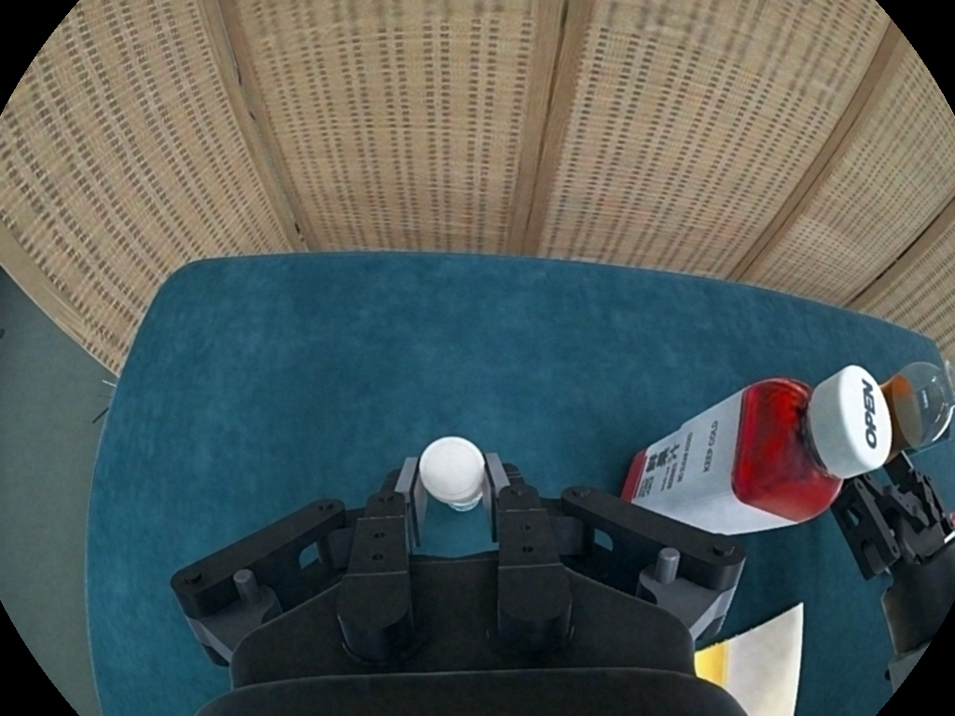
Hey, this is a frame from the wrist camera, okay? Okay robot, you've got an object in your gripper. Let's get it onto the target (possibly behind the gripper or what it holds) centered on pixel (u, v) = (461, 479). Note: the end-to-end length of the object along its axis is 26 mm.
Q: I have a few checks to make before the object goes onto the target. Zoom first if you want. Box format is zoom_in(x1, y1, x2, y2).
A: zoom_in(380, 410, 490, 520)
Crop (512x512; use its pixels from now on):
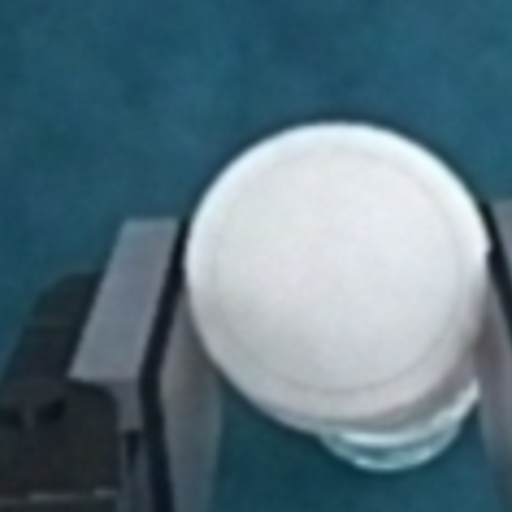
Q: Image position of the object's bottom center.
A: (339, 306)
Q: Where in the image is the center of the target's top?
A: (383, 322)
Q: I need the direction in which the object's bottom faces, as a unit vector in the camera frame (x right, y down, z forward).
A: [-0.06, 0.42, 0.91]
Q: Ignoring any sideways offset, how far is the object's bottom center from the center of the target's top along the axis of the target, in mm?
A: Hard to tell when looking along the axis: probably 0 to 17 mm. A side view would settle it.
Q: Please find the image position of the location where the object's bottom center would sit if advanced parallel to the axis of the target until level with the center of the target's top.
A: (344, 322)
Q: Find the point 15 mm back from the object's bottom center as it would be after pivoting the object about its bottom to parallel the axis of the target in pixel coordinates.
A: (333, 283)
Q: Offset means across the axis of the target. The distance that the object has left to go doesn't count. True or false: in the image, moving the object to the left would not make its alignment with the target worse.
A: False
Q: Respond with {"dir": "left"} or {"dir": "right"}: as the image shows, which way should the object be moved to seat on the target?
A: {"dir": "right"}
